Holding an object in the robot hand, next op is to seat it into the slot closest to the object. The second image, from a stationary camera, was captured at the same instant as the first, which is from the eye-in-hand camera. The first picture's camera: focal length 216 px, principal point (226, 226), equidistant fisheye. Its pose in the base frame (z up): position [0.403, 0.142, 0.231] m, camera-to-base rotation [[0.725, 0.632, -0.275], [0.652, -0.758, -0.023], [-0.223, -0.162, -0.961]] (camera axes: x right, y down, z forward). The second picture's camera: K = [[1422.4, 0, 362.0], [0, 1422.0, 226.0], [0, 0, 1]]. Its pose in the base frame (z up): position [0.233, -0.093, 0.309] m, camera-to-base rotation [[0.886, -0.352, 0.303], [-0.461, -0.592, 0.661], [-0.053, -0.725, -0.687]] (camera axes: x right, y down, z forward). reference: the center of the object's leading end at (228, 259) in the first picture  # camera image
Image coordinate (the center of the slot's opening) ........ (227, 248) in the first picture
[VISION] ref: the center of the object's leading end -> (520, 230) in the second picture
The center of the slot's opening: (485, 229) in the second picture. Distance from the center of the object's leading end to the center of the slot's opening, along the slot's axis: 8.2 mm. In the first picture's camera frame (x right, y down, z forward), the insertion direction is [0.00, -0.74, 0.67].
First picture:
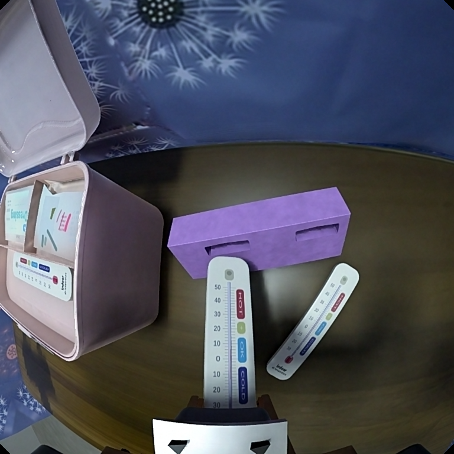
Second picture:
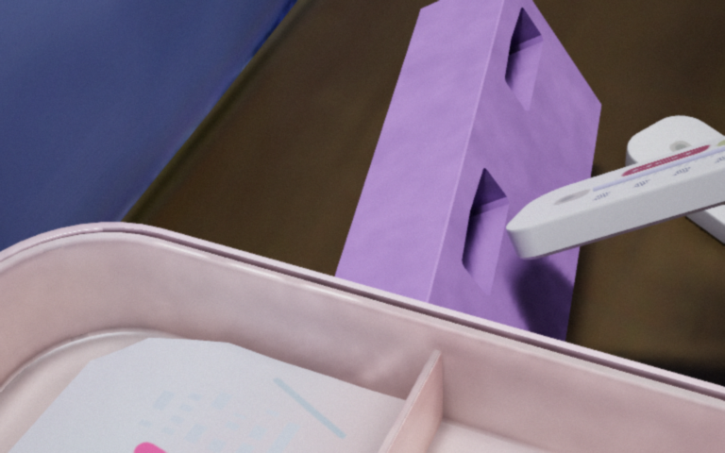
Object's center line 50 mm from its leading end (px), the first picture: (228, 321)
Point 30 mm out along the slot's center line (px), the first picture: (227, 281)
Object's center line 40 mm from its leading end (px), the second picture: (670, 185)
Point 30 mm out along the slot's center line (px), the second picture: (592, 192)
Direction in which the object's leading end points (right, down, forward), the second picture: [-0.82, 0.27, 0.51]
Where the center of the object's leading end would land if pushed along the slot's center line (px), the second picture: (492, 240)
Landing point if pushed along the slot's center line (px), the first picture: (227, 250)
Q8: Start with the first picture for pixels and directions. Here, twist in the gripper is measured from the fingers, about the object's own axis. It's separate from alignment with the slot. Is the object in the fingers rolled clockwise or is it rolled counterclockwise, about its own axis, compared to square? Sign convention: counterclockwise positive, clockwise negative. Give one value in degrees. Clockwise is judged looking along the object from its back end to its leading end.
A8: -11
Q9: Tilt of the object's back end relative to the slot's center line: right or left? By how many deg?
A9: 0°
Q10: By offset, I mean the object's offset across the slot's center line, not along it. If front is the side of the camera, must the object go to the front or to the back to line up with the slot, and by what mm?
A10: To the front, 3.5 mm.
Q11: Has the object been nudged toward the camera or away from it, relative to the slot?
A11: Away from it
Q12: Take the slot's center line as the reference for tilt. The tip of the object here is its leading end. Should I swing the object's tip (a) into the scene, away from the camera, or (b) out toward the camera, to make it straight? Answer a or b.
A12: a
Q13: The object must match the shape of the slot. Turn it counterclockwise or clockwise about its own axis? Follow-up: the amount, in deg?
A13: Counterclockwise, 24°
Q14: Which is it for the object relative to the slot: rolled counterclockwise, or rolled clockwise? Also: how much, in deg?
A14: Clockwise, 24°
